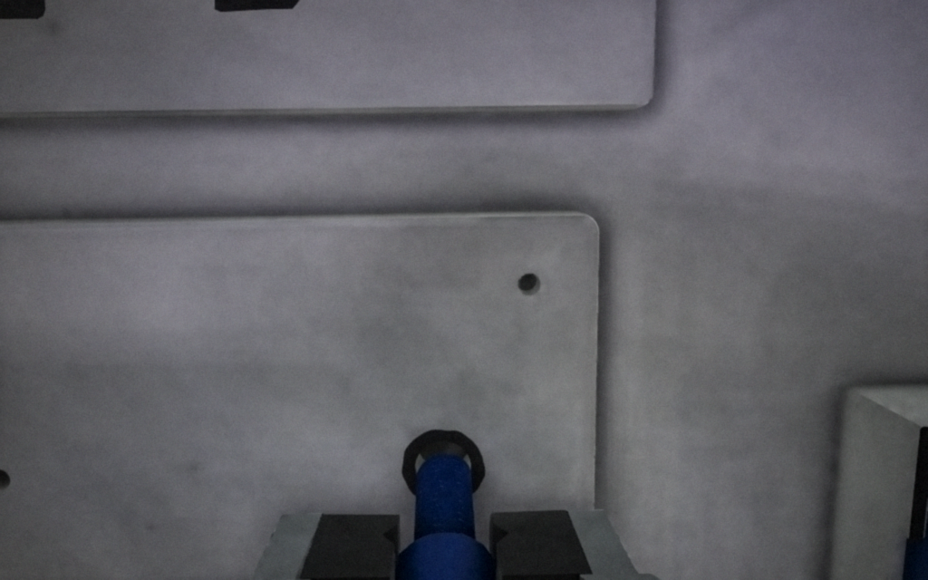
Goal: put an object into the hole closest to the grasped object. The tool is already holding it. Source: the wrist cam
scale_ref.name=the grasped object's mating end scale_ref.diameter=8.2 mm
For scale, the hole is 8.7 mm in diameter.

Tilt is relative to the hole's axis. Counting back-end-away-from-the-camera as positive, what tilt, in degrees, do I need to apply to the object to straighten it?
-11 degrees

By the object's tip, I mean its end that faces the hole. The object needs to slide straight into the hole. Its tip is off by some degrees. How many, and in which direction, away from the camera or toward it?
11 degrees, toward the camera.
